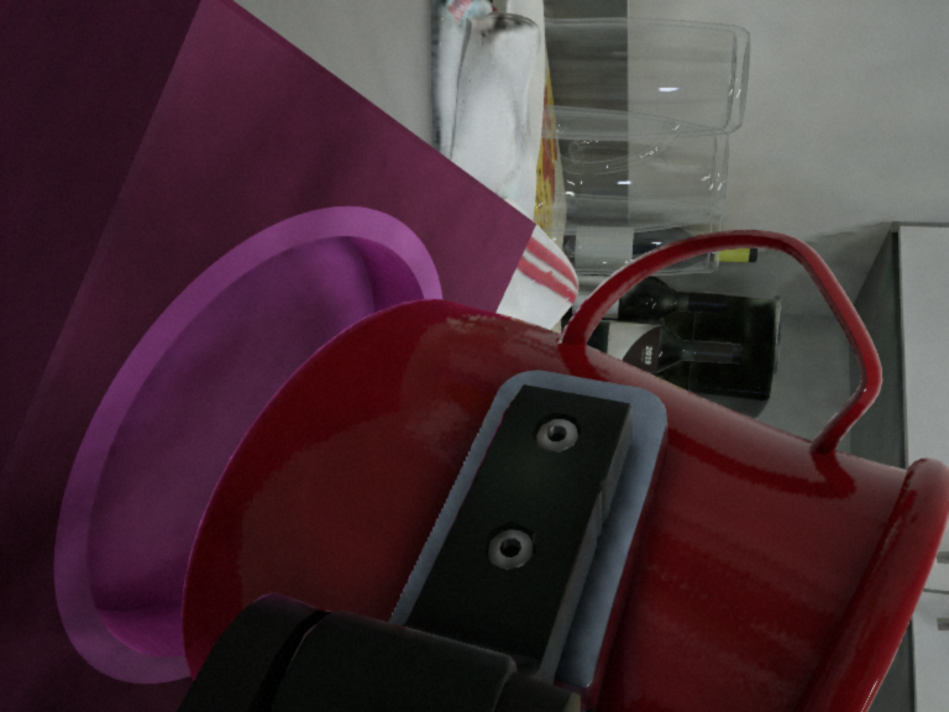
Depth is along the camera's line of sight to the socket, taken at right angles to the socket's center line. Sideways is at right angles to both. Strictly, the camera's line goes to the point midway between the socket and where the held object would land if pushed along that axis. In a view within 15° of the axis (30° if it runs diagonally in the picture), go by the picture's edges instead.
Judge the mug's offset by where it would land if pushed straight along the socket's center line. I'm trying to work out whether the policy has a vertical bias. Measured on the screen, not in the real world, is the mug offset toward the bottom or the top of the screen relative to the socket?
Bottom
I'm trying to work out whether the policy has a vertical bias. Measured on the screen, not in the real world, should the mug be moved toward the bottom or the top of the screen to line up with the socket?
Top
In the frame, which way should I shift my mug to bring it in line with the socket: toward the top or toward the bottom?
top
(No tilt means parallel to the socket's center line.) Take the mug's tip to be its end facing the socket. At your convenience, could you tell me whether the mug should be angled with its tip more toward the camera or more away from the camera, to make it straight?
Toward
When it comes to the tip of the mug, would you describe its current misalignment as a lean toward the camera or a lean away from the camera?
Away
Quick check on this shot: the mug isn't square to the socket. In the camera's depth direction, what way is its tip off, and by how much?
Away from the camera, 4°
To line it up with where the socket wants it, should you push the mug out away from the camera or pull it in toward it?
Pull in
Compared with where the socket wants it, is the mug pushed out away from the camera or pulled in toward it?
Pushed out
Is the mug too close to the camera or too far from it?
Too far
